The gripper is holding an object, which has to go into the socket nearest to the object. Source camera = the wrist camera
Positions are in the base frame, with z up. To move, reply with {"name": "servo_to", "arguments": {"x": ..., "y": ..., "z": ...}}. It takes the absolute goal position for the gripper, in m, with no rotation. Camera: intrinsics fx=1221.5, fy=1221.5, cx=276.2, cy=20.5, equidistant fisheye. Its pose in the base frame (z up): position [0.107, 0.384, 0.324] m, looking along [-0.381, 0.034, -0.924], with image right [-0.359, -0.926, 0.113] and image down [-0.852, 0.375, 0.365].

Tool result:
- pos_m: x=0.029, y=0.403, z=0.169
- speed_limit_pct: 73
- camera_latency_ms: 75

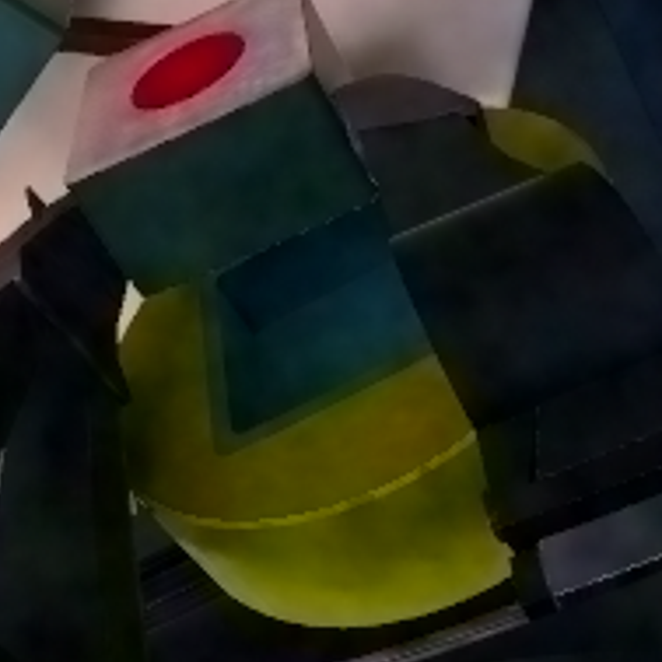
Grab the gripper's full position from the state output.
x=0.029, y=0.403, z=0.169
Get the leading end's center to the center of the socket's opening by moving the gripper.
{"name": "servo_to", "arguments": {"x": 0.016, "y": 0.396, "z": 0.184}}
